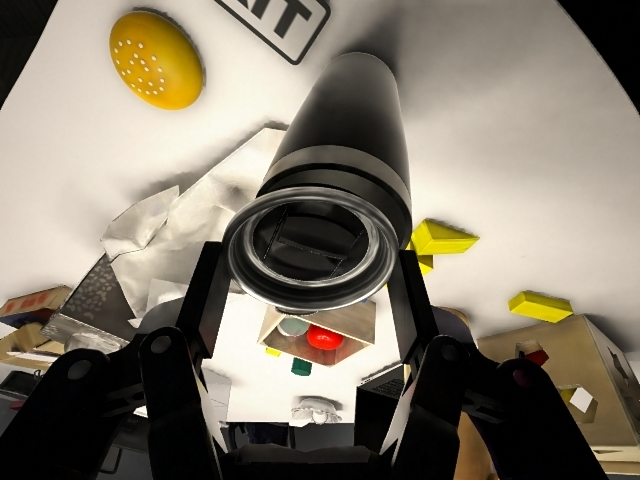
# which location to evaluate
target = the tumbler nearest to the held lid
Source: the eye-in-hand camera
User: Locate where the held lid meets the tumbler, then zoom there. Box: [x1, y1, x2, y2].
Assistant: [170, 90, 460, 380]
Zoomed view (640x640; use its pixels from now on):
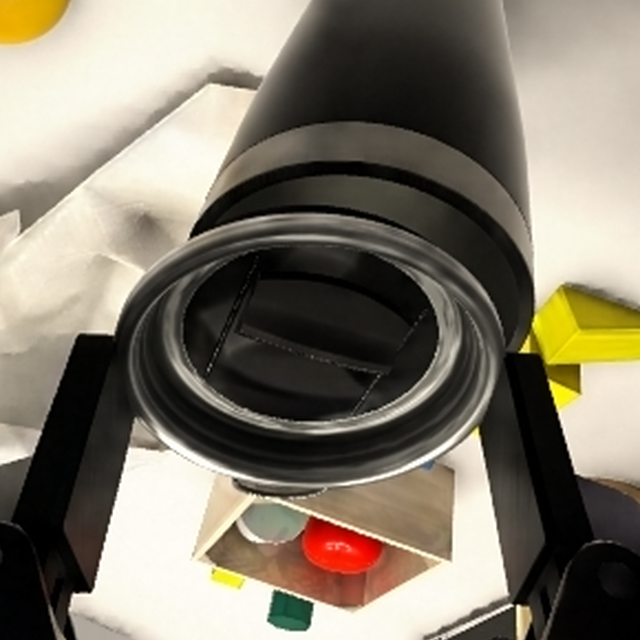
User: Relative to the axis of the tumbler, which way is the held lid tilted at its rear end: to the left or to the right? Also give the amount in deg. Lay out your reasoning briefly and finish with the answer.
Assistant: Leading end at x=311, y=338
10 mm back along its center line: x=310, y=377
If it were straight, that would be at x=301, y=379
The difference has a component of 8.0 px to the right
At about 5.42 px/mm, that's 8.0 / 5.42 = 1.5 mm
Its rear end leans asin(1.5 / 10) = 9° that way, so its leading end points to the left
Final answer: Right, 9 degrees
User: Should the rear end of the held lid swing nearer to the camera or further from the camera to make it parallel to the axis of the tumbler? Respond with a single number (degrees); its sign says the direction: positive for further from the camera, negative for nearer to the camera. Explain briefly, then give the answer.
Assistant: If it were straight, the held lid would be seen about 50° from end-on
It's seen about 46° from end-on
Its rear end leans 50 - 46 = 4° nearer to the camera, so its leading end points further from the camera
Final answer: 4
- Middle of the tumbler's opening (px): x=353, y=309
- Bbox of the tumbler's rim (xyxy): [196, 175, 519, 404]
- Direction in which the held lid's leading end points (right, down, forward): [0.00, -0.71, 0.71]
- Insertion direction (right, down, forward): [0.16, -0.74, 0.65]
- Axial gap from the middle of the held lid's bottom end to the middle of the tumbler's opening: 9.3 mm
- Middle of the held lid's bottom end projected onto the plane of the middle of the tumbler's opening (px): x=319, y=304
